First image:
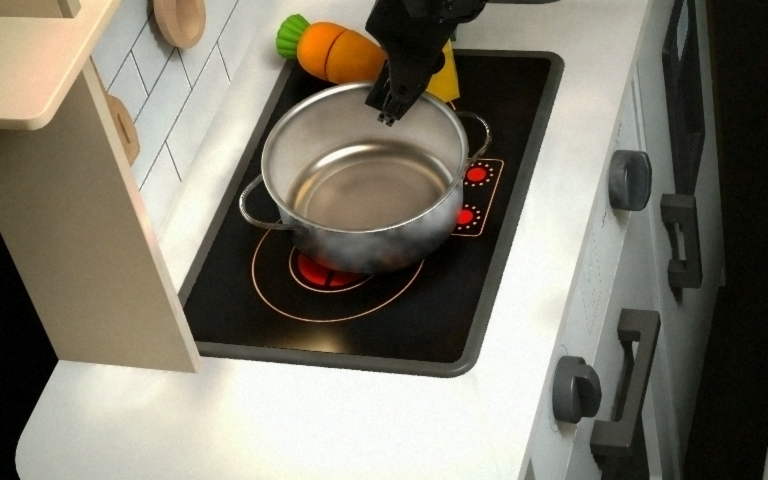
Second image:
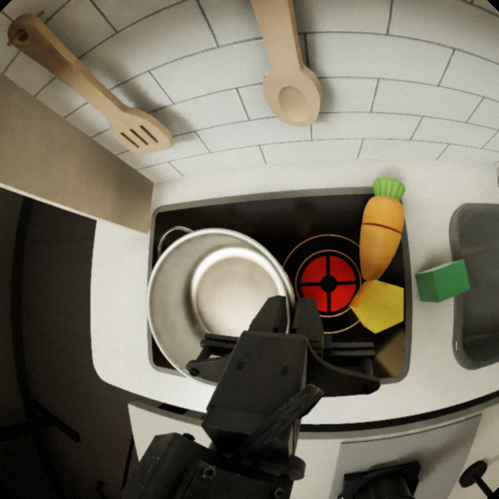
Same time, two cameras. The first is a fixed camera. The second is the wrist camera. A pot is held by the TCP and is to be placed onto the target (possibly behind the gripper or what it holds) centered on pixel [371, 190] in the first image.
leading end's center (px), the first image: [373, 211]
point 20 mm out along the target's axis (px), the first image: [364, 167]
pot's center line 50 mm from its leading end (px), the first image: [364, 155]
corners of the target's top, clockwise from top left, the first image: [299, 50], [553, 57], [459, 364], [168, 338]
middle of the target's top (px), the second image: [267, 290]
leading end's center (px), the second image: [235, 302]
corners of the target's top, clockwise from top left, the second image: [155, 212], [394, 192], [402, 376], [152, 365]
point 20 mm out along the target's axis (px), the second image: [263, 290]
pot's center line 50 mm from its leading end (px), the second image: [211, 313]
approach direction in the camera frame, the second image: [0.25, 0.17, 0.95]
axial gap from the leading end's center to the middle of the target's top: 10.3 mm
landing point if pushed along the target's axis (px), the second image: [238, 302]
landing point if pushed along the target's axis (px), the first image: [376, 223]

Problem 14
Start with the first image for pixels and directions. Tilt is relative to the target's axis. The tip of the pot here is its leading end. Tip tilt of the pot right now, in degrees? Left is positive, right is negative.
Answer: +4°

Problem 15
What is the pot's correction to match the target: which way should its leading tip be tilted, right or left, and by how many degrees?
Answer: Right, 4 degrees

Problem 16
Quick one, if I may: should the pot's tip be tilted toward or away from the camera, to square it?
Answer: Toward

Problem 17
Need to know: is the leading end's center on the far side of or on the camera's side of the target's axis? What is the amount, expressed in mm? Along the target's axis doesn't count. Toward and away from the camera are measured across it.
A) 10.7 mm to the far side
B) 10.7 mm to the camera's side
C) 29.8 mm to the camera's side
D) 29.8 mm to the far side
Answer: C

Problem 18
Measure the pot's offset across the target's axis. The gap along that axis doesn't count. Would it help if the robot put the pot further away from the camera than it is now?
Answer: Yes

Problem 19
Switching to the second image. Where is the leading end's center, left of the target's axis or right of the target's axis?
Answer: left

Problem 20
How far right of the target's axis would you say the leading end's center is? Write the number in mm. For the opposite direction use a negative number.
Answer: -27.6
